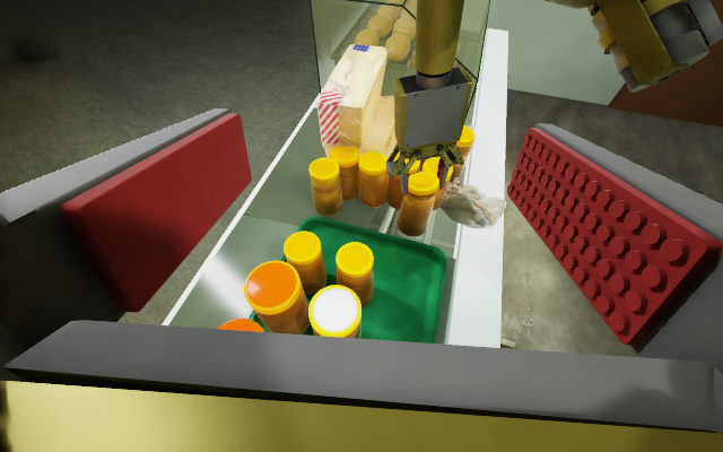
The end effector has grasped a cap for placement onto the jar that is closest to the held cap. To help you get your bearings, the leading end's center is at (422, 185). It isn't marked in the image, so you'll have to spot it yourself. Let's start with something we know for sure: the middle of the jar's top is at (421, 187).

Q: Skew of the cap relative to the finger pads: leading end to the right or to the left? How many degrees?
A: Hard to tell from this view: probably between 28 degrees left and 15 degrees right. I'd look again from closer, or from another side.
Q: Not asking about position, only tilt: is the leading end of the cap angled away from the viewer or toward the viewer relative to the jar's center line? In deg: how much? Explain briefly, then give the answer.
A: If it were straight, the cap would be seen about 45° from end-on
It's seen about 55° from end-on
Its tail end leans 55 - 45 = 10° away from the viewer, so its leading end points toward the viewer
Answer: Toward, 10 degrees
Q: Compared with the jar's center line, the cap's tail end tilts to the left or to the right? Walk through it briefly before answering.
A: Leading end at (422, 185)
10 mm back along its center line: (422, 181)
If it were straight, that would be at (423, 181)
The difference has a component of 1.2 px to the left
At about 0.56 px/mm, that's 1.2 / 0.56 = 2.1 mm
Its tail end leans asin(2.1 / 10) = 12° that way, so its leading end points to the right
Answer: Left
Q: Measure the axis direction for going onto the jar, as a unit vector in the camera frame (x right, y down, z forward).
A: [-0.02, 0.59, 0.81]
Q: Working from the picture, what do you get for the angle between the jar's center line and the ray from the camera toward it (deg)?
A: 45 degrees
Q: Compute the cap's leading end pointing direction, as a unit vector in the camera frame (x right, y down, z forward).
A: [0.13, 0.74, 0.66]
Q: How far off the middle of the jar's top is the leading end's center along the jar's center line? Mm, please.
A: Can't tell exactly at this size: roughly 0 to 30 mm. A closer look would help.
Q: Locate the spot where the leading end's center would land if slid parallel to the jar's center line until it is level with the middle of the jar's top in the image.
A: (421, 190)
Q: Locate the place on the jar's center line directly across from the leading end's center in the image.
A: (423, 183)
